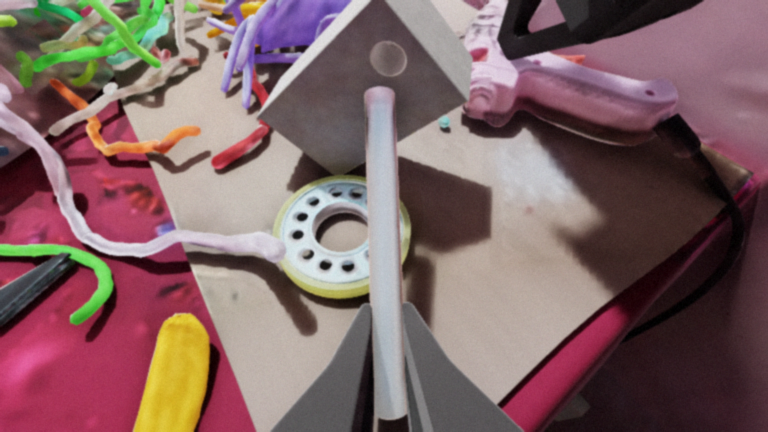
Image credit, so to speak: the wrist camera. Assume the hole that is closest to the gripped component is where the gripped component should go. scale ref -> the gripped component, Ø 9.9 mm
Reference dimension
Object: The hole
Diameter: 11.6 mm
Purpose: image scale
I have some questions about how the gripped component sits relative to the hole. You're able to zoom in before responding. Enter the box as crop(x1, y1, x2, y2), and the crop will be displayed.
crop(300, 20, 490, 210)
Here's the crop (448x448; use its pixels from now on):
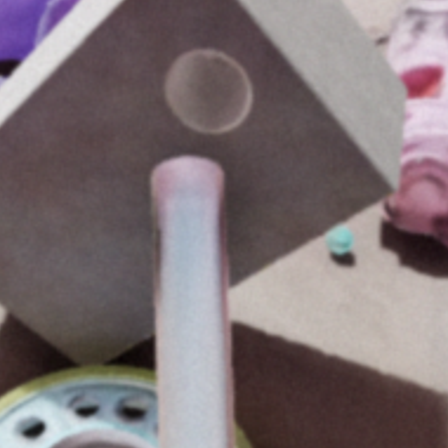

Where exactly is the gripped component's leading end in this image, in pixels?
(187, 175)

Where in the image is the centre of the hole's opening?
(208, 93)

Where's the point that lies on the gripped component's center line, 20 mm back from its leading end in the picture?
(192, 312)

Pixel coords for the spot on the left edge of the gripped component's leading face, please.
(152, 173)

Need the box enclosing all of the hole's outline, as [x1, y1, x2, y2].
[169, 53, 247, 129]

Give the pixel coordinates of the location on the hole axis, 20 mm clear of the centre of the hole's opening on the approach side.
(179, 176)

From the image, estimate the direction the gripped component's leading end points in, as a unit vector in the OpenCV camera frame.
[-0.03, -0.99, 0.16]

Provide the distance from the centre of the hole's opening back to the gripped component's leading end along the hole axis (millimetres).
14

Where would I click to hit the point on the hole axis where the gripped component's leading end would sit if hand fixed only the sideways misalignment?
(189, 148)

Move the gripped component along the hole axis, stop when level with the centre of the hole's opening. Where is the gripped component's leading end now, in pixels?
(206, 119)

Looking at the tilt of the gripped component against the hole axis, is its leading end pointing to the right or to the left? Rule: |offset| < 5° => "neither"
left

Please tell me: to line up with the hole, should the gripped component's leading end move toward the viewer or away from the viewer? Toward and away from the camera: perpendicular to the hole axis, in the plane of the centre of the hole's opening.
toward

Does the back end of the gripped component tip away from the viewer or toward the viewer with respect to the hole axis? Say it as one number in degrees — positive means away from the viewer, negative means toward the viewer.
22
